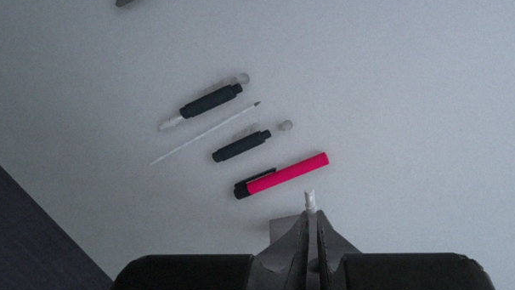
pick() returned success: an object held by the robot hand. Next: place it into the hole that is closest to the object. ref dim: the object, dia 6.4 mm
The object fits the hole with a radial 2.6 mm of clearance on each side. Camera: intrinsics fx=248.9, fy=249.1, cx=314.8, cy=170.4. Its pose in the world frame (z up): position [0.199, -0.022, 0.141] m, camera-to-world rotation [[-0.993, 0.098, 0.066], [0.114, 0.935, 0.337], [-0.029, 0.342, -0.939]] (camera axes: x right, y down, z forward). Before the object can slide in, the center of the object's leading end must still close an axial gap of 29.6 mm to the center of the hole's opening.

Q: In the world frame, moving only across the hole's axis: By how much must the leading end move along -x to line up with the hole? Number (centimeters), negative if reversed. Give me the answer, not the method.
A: 0.07
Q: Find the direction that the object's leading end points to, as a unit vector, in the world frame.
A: [0.06, 0.90, -0.43]
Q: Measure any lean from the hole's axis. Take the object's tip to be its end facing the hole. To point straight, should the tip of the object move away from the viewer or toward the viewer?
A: toward
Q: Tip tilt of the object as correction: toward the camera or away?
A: As correction, the tip should be tilted 26° toward the camera.
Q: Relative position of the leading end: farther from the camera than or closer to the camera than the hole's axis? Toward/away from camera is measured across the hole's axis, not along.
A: farther
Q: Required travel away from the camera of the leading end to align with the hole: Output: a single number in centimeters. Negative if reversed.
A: -0.81
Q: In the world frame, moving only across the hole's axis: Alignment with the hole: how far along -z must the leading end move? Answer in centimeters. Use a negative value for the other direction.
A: -0.81
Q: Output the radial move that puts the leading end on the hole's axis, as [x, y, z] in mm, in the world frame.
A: [-0.7, 0.0, 8.1]
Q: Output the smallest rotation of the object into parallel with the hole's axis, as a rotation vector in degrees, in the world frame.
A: [25, 0, 3]
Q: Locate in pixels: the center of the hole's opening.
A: [318, 265]
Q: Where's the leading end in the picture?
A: [311, 214]
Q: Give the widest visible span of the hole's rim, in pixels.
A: 20
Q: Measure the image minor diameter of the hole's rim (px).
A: 13
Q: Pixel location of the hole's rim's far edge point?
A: [317, 258]
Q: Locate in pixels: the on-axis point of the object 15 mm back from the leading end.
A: [310, 198]
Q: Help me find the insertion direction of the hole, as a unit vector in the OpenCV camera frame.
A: [0.11, 0.93, 0.34]
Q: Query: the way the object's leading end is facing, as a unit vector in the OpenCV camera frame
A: [0.06, 0.70, 0.71]
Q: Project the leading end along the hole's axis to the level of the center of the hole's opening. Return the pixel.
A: [317, 256]
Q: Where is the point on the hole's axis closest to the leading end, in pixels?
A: [312, 222]
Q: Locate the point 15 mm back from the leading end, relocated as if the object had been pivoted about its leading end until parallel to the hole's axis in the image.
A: [308, 191]
